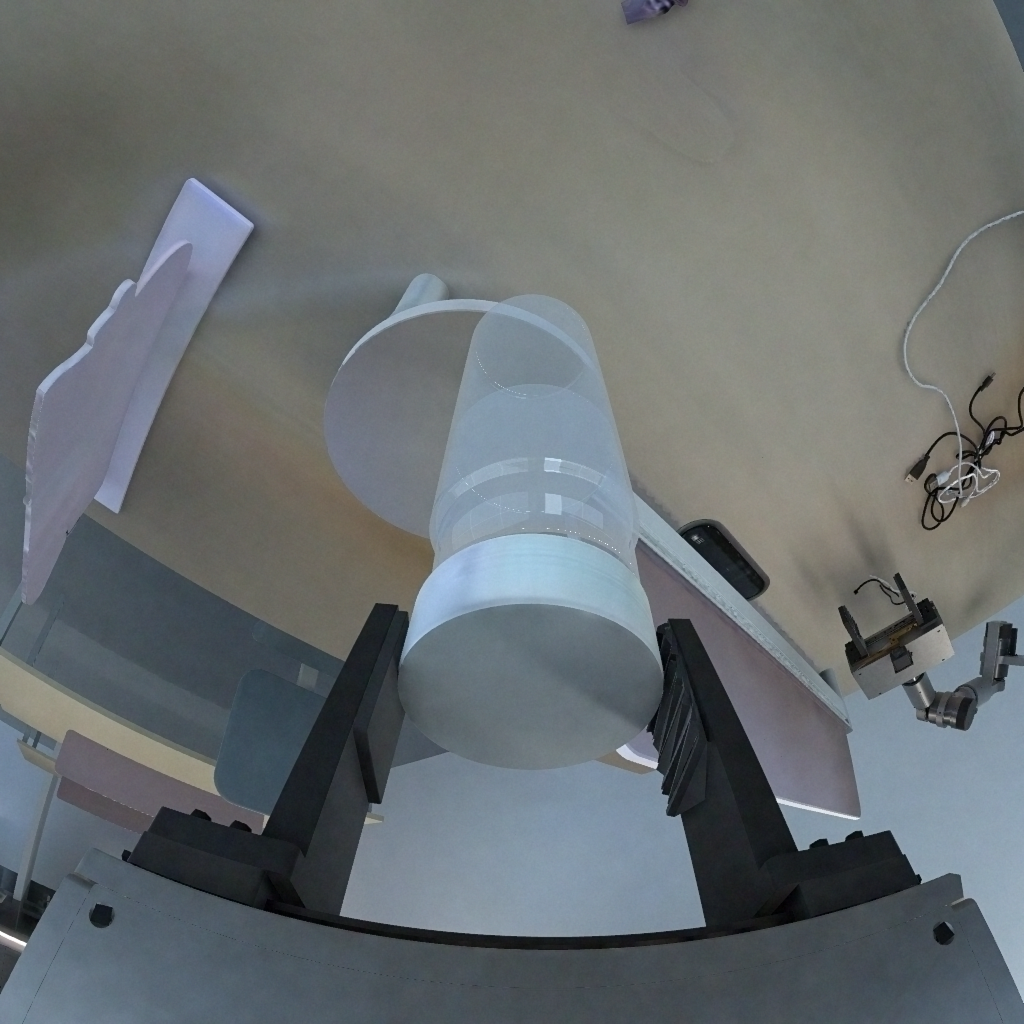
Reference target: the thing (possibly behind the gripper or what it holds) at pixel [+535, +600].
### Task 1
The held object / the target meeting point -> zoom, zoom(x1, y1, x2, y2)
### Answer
zoom(310, 310, 760, 760)
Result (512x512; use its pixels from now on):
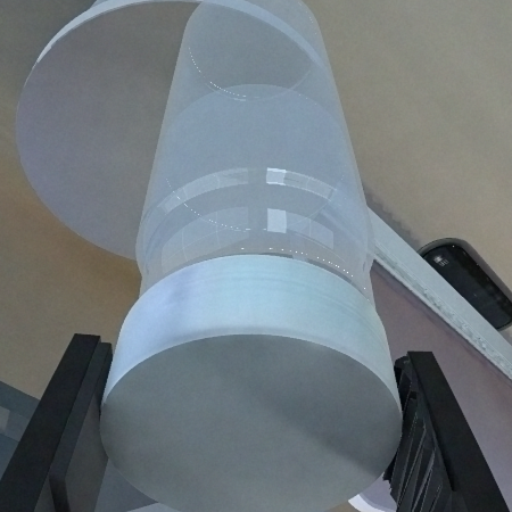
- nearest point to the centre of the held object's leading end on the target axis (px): [257, 367]
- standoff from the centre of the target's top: 12 mm
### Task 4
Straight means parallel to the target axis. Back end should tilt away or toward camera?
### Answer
away
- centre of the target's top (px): [256, 330]
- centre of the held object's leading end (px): [252, 366]
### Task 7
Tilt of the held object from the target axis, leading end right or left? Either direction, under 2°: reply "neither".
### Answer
neither
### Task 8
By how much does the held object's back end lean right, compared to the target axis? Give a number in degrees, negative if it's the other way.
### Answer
-0.8
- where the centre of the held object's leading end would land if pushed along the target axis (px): [252, 329]
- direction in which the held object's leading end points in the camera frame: [0.04, -0.52, 0.86]
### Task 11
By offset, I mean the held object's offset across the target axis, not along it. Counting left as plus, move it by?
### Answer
-1 mm
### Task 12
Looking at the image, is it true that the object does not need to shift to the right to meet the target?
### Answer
No
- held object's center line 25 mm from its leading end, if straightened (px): [253, 456]
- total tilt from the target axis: 13.8°
